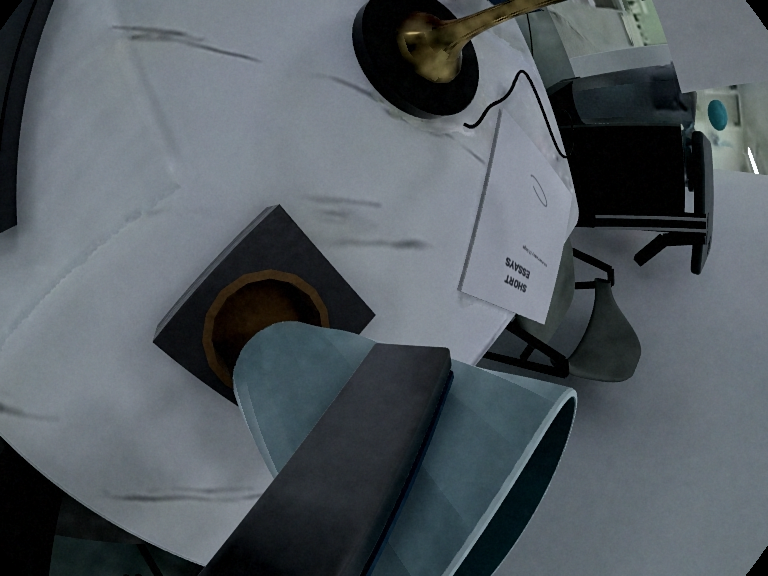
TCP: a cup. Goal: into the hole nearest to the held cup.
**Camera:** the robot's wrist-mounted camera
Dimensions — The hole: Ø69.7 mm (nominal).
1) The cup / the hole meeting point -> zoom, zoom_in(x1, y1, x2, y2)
zoom_in(160, 156, 580, 576)
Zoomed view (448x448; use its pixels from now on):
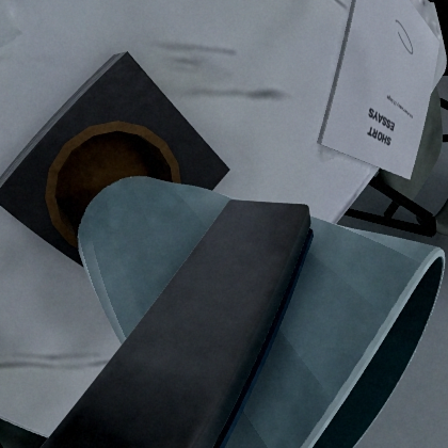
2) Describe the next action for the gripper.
Swing the cup's tail end 10 degrees left, pivoting on its leading end. Move the cup 11.0 mm toward the top of the picture. Then push it straight in.
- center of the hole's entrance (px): [116, 193]
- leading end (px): [133, 233]
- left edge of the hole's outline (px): [55, 203]
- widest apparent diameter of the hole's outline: 122 px
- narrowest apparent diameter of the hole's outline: 113 px
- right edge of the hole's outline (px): [173, 182]
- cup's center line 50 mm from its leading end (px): [194, 281]
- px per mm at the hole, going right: 1.7
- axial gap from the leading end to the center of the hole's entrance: 30.1 mm
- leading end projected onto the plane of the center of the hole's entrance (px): [118, 211]
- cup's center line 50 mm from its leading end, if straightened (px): [175, 288]
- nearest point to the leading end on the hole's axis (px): [131, 213]
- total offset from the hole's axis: 11.0 mm
